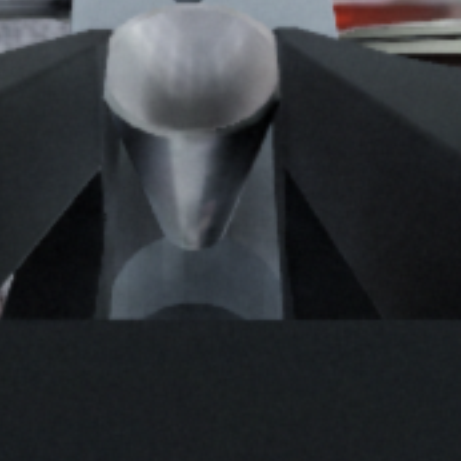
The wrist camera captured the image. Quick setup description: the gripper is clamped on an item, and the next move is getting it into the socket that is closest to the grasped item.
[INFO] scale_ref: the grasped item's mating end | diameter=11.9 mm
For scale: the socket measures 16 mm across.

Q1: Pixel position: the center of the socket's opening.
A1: (197, 314)

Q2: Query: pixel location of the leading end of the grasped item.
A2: (193, 225)

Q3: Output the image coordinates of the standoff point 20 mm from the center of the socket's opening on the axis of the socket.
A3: (202, 166)

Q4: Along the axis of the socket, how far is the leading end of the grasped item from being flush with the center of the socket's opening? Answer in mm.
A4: 4.6 mm

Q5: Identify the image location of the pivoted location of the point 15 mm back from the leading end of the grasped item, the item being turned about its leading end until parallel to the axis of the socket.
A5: (196, 113)

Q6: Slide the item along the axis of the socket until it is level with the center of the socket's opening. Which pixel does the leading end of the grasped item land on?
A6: (193, 256)

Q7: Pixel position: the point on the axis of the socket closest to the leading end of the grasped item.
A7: (198, 283)

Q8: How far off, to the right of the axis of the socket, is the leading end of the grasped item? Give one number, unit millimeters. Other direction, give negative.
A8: -0.6

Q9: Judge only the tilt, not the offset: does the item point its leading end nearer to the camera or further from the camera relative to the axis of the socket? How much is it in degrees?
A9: nearer, 6°

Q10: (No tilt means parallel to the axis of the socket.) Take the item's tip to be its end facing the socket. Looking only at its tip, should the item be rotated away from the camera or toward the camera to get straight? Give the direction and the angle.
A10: Away from the camera, 6°

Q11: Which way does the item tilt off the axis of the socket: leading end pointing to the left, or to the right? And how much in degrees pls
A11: right, 1°

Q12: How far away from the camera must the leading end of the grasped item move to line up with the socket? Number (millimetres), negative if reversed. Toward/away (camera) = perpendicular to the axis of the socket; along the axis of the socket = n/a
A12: -5.4

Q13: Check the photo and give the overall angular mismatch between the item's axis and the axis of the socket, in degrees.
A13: 6°
